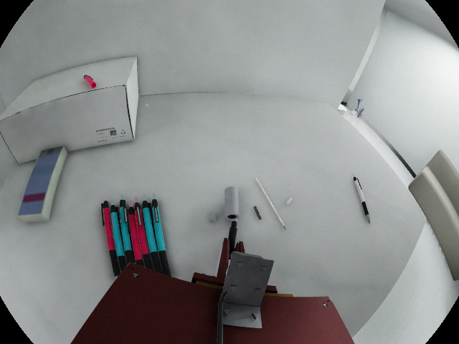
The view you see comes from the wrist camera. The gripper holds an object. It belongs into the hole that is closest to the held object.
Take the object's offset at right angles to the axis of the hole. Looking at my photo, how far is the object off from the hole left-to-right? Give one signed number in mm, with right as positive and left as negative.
+2.9 mm
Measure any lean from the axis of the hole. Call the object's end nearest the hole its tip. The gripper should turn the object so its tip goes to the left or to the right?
So the tip goes to the left.
